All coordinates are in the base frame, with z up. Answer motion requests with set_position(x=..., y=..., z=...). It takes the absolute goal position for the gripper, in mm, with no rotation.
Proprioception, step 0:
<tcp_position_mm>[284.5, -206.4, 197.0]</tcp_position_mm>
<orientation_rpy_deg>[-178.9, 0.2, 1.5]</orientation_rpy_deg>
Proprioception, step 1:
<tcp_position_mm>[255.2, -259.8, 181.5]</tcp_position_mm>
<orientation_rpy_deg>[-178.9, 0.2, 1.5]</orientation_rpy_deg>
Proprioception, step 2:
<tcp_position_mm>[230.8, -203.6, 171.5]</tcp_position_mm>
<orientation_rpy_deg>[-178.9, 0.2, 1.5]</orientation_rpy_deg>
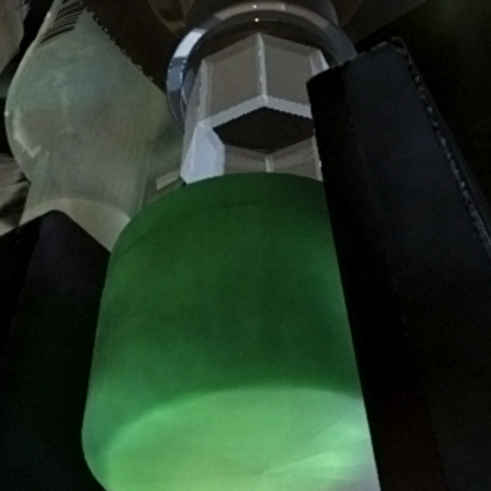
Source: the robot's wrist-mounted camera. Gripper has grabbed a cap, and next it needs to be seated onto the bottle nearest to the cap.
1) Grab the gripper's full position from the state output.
[230.8, -203.6, 171.5]
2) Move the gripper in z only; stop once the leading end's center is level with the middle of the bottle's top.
set_position(x=230.8, y=-203.6, z=152.4)
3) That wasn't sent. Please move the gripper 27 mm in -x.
set_position(x=203.8, y=-203.6, z=171.5)
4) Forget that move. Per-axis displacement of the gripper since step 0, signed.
[-53.7, 2.8, -25.5]
